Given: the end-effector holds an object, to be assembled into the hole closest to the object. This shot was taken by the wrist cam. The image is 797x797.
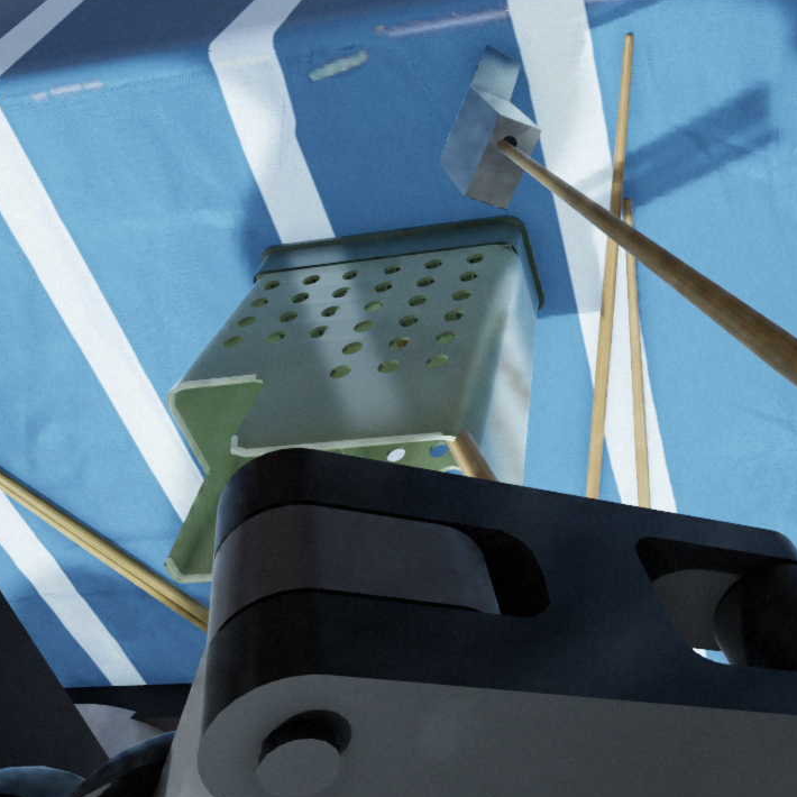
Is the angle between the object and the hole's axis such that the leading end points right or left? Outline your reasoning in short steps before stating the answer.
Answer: Leading end at (500, 143)
50 mm back along its center line: (556, 185)
If it were straight, that would be at (550, 194)
The difference has a component of 6.3 px right
At about 3.19 px/mm, that's 6.3 / 3.19 = 2.0 mm
Its rear end leans asin(2.0 / 50) = 2° that way, so its leading end points left
So: left
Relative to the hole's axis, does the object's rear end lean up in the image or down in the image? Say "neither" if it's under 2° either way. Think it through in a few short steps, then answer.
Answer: Leading end at (500, 143)
50 mm back along its center line: (556, 185)
If it were straight, that would be at (550, 194)
The difference has a component of 8.8 px up in the image
At about 3.14 px/mm, that's 8.8 / 3.14 = 2.8 mm
Its rear end leans asin(2.8 / 50) = 3° that way, so its leading end points down in the image
So: up
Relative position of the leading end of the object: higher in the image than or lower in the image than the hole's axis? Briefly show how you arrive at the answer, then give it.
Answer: Leading end at (500, 143), hole at (509, 144)
Gap along the axis ≈ 2.4 mm
Pushed straight in, it lands at (498, 141)
Its miss has a component of 3.9 px up in the image
Scale that way ≈ 2.76 px/mm
Offset = 3.9 / 2.76 = 1.4 mm
So: higher
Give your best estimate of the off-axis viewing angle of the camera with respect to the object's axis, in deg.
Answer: 24
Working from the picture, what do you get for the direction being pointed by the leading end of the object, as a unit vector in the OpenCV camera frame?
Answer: [-0.38, -0.34, 0.86]
